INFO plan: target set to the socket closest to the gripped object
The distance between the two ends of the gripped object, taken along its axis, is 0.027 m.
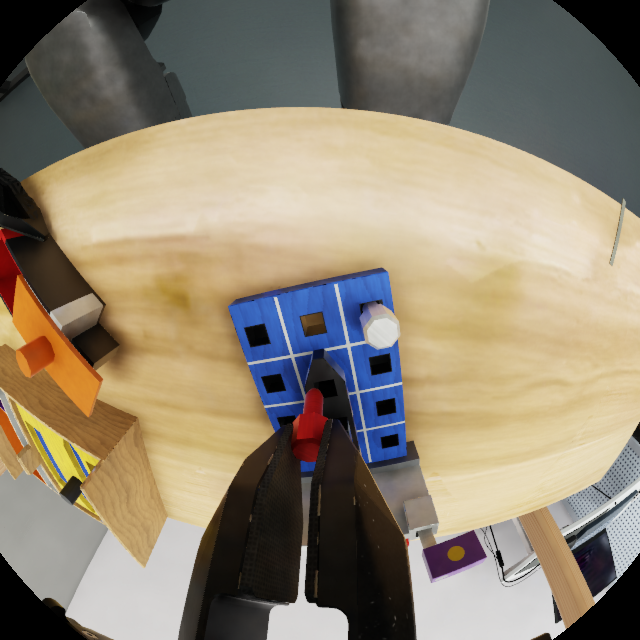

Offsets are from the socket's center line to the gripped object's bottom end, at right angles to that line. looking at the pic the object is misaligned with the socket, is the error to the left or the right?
to the left

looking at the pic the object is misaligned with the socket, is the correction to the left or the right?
to the right

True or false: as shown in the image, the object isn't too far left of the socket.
False

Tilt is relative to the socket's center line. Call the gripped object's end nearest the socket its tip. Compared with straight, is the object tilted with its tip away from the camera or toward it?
It's tilted with its tip toward the camera.
